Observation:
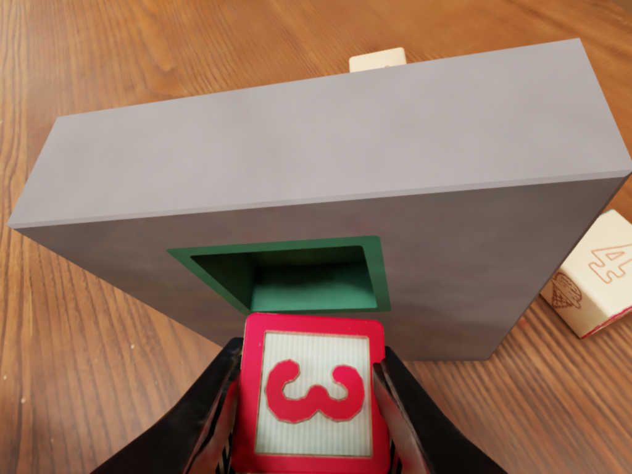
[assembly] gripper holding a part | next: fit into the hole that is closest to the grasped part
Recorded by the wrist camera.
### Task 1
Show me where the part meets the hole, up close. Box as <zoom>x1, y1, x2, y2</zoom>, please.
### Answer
<zoom>140, 154, 460, 474</zoom>
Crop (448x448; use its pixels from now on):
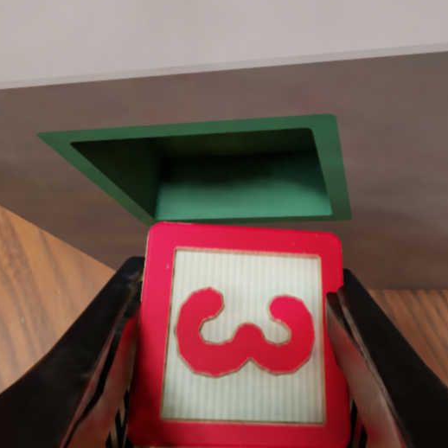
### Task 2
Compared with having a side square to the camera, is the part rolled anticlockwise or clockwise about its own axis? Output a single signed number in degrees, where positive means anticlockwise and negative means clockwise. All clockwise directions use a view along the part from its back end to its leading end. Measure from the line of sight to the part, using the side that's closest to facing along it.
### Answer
-6
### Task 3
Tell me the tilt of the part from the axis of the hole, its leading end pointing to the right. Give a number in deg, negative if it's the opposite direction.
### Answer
-1
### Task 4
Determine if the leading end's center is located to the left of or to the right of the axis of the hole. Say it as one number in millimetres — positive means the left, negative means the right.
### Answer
-4.0
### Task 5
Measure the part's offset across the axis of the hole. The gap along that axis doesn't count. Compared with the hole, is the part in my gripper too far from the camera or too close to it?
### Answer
It's too far from the camera.
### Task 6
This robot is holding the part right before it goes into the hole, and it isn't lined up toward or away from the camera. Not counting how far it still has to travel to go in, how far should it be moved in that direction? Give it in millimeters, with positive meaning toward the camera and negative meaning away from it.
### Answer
+11.2 mm
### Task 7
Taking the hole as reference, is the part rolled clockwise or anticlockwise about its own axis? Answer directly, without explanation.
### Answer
Clockwise
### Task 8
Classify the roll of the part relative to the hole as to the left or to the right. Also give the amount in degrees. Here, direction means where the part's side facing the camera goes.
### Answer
Right, 19°
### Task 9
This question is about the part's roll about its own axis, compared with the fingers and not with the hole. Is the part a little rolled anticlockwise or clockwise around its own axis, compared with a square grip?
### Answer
Clockwise
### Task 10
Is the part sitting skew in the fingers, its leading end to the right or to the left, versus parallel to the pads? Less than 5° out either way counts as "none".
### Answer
none
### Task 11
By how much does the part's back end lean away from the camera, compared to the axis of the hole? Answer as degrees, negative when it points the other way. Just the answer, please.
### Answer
1
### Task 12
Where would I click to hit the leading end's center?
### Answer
(236, 250)
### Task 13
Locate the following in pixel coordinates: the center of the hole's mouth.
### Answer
(217, 183)
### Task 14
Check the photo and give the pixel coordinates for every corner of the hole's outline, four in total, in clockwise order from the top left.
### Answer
(67, 142), (311, 127), (333, 215), (155, 220)
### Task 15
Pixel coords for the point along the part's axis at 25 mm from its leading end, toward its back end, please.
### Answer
(231, 409)
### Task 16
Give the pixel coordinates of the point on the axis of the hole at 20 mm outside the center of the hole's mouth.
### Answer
(208, 309)
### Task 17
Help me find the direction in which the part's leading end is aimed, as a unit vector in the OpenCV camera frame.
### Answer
[0.03, -0.88, 0.47]
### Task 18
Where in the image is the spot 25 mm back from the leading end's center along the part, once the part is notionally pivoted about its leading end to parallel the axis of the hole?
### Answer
(228, 409)
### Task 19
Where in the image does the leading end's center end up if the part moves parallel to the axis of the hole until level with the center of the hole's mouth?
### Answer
(239, 206)
